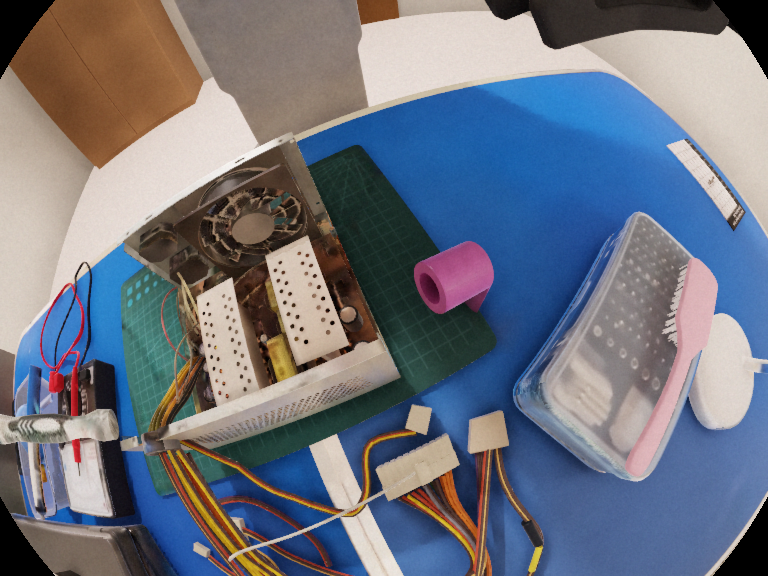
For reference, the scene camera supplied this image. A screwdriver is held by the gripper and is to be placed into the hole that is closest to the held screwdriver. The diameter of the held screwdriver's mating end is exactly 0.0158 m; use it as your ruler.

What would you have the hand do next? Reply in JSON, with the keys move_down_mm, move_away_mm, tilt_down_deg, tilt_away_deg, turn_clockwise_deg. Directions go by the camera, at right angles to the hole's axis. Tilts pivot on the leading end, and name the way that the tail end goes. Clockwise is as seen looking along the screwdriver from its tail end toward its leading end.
{"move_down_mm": 4.5, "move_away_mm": 0.2, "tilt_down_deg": 15, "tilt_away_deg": 20, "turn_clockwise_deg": 0}
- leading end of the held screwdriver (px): [114, 424]
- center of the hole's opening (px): [429, 288]
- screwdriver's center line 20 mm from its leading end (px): [82, 426]
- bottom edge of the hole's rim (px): [436, 304]
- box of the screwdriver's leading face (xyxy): [109, 409, 119, 439]
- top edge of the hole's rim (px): [421, 273]
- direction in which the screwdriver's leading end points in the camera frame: [0.81, -0.08, 0.58]
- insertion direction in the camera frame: [0.87, -0.40, 0.30]
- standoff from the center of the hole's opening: 172 mm
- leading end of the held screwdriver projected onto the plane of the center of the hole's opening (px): [425, 280]
